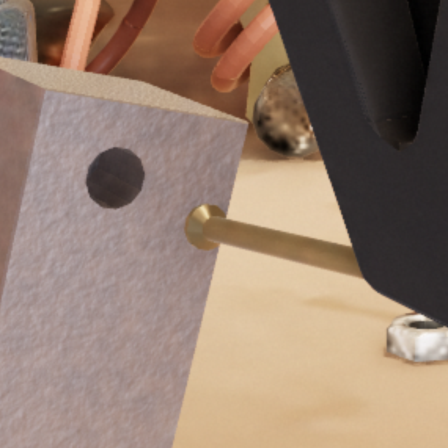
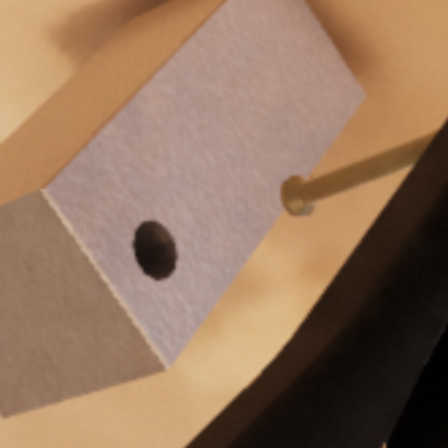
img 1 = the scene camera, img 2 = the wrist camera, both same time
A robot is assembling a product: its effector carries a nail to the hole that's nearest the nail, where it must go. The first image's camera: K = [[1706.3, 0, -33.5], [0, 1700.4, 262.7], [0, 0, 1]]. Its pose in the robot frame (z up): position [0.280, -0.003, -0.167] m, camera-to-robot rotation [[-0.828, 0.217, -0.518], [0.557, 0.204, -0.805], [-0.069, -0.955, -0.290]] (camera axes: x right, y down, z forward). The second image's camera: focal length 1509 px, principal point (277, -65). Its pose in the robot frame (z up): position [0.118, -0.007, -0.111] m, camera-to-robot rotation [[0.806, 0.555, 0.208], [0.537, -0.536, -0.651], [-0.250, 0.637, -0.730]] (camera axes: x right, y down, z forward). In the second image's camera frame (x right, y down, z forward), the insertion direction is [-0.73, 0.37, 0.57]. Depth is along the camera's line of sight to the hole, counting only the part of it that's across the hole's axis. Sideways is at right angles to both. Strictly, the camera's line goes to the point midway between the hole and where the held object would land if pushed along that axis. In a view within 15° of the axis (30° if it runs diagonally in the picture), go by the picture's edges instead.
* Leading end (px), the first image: (201, 225)
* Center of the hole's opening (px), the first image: (115, 178)
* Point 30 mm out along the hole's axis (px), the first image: (237, 242)
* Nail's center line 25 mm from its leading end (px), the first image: (349, 260)
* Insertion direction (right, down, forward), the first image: [-0.32, -0.25, 0.91]
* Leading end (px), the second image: (293, 198)
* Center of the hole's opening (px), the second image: (155, 250)
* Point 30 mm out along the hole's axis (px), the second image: (347, 180)
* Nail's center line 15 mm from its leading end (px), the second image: (386, 162)
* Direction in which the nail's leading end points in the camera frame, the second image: [-0.64, 0.36, 0.68]
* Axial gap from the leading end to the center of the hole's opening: 22.0 mm
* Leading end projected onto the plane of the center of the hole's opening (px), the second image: (155, 248)
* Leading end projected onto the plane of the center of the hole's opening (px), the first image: (115, 180)
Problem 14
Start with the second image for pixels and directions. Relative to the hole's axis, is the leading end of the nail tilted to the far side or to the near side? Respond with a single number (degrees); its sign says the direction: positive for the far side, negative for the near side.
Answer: 8
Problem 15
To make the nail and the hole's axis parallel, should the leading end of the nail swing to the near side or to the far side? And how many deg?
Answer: Near side, 8°
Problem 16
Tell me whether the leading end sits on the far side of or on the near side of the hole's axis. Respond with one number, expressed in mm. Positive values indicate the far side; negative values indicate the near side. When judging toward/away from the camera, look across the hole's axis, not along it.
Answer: 0.2
